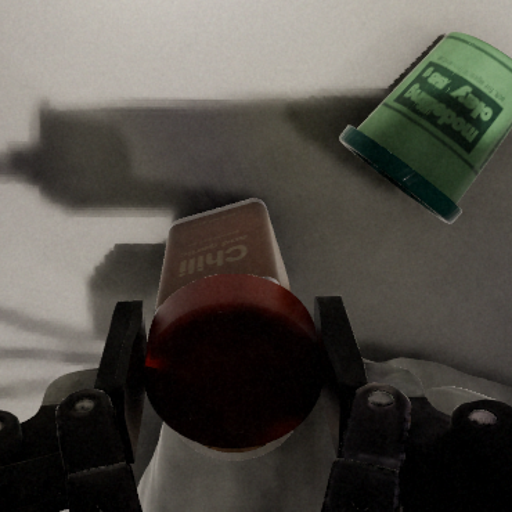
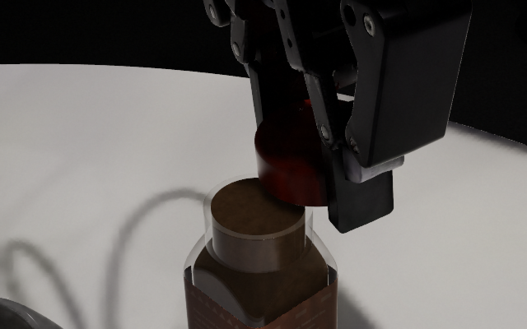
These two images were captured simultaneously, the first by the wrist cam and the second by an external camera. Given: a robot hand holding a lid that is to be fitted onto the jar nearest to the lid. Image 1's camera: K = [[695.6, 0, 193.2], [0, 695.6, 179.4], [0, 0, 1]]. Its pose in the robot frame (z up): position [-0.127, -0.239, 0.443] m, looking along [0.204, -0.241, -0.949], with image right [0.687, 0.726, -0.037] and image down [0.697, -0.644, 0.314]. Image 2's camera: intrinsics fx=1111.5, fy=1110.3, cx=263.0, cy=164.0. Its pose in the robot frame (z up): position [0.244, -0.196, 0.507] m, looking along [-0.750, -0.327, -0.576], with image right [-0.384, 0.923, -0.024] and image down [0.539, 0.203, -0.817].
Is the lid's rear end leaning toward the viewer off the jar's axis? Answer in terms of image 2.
yes
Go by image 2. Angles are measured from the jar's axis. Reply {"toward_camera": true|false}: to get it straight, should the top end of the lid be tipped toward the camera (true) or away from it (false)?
{"toward_camera": false}
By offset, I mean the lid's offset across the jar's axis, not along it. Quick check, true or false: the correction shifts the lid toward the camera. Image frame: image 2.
True
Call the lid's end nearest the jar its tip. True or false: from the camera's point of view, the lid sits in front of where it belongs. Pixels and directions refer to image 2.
False
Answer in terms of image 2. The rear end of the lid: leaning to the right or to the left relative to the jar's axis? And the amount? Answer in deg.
4 degrees left
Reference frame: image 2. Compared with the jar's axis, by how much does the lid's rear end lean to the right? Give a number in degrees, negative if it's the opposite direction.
-4
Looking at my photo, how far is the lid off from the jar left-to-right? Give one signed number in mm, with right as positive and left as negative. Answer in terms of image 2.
+21.9 mm
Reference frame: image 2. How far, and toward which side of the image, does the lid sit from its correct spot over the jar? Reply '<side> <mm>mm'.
right 21.9mm
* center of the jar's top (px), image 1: [234, 406]
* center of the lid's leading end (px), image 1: [232, 345]
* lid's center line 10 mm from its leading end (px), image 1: [232, 369]
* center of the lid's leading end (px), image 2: [320, 167]
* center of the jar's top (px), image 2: [257, 205]
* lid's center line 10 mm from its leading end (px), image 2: [318, 144]
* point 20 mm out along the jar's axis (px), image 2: [256, 157]
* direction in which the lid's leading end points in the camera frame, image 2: [0.10, 0.80, 0.60]
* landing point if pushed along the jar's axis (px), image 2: [320, 184]
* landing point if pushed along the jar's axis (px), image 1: [231, 330]
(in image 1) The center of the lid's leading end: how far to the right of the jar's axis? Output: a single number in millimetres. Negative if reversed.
-0.1
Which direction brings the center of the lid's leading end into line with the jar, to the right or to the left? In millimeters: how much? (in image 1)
0.1 mm right
